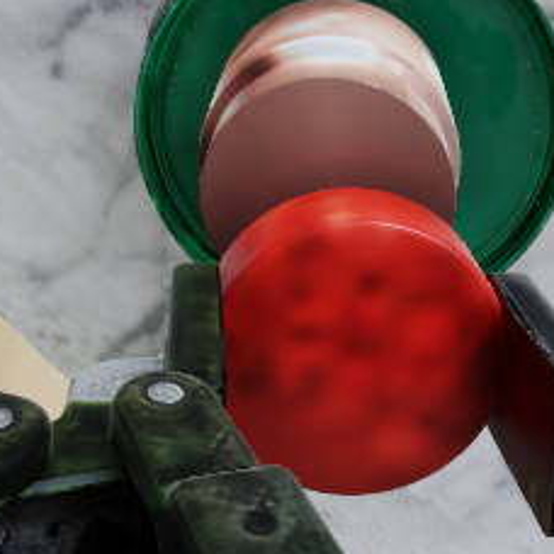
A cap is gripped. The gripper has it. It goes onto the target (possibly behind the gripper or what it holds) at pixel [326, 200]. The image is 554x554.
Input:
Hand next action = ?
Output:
Tilt the cap's back end 7.3° left and 3.0° to the far side, pivoting on its leading end. Shift the cap 3 mm left and 18 mm to the near side. Then push it straight on.
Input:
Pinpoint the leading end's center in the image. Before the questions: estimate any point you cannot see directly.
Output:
[345, 321]
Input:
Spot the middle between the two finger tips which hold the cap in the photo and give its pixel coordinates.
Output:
[342, 317]
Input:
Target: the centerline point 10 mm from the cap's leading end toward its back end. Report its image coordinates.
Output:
[354, 352]
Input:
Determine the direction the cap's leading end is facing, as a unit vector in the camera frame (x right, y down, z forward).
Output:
[-0.05, -0.26, 0.96]
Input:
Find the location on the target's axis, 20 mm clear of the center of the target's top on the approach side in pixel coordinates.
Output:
[324, 256]
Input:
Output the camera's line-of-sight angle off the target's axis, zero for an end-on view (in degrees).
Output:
22.9
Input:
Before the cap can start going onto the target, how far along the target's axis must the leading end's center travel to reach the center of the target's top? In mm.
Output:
6 mm
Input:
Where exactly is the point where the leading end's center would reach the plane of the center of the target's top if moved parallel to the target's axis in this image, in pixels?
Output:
[345, 303]
